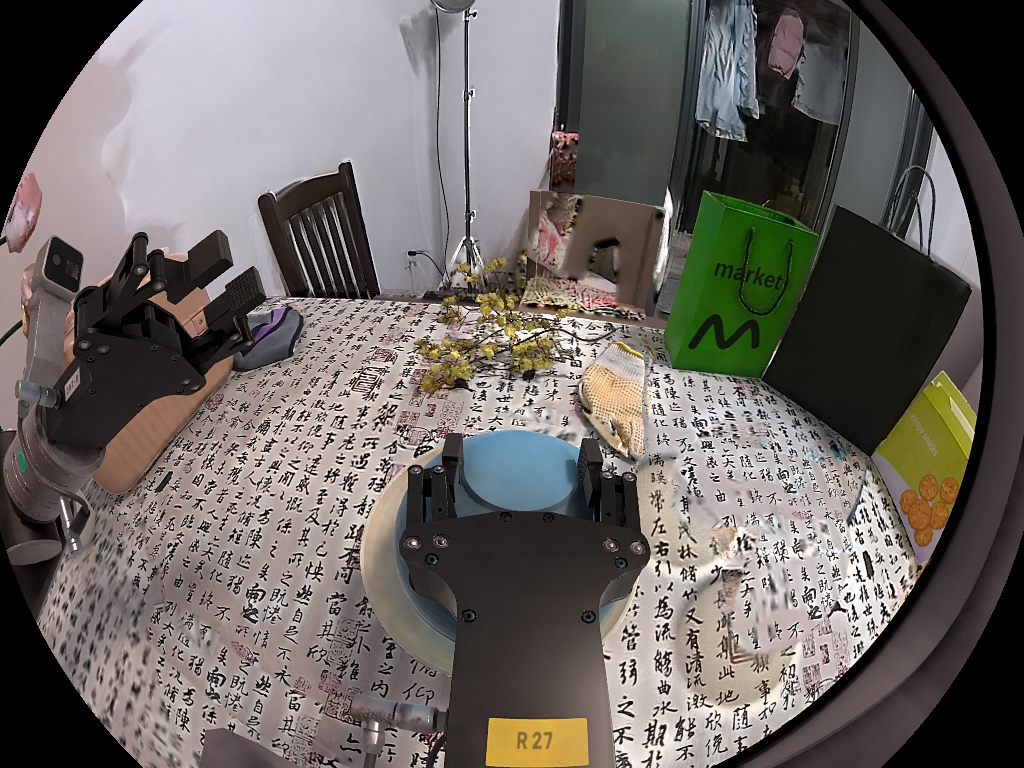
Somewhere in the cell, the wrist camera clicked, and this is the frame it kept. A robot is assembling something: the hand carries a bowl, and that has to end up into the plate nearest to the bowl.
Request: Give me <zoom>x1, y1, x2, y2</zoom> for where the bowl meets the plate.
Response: <zoom>350, 198, 920, 768</zoom>
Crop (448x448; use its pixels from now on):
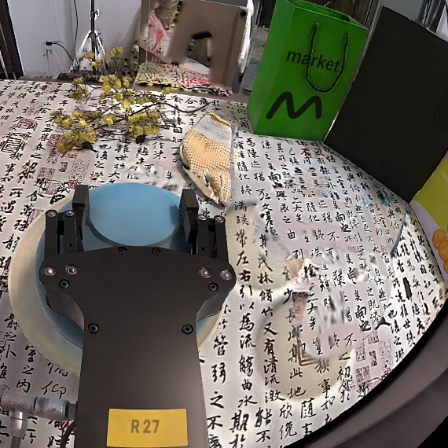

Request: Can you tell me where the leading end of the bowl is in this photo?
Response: x=128, y=273

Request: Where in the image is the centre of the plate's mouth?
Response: x=117, y=270

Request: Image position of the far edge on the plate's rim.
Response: x=121, y=187

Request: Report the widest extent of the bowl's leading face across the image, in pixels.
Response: 181

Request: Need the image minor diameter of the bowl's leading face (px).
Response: 149

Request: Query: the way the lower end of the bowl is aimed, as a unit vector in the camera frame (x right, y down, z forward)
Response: [-0.05, 0.85, 0.52]

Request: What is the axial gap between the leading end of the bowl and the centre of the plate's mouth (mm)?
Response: 17.1

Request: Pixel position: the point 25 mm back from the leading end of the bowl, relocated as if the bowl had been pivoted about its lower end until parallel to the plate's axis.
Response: x=129, y=261

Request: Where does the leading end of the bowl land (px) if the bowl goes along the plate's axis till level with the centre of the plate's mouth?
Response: x=127, y=281

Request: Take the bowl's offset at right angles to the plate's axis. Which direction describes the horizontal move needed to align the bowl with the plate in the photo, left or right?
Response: Left

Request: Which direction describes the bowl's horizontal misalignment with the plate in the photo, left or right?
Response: Right

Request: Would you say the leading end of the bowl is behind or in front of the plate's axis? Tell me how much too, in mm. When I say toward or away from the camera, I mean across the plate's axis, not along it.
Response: 10.2 mm in front

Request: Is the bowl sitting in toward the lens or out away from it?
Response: in

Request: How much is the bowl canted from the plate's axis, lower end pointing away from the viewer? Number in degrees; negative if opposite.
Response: -11

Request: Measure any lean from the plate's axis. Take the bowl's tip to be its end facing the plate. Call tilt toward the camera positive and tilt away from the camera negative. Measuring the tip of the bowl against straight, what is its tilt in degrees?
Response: +11°

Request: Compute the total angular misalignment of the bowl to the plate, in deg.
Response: 11

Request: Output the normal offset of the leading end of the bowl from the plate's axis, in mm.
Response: 13.7
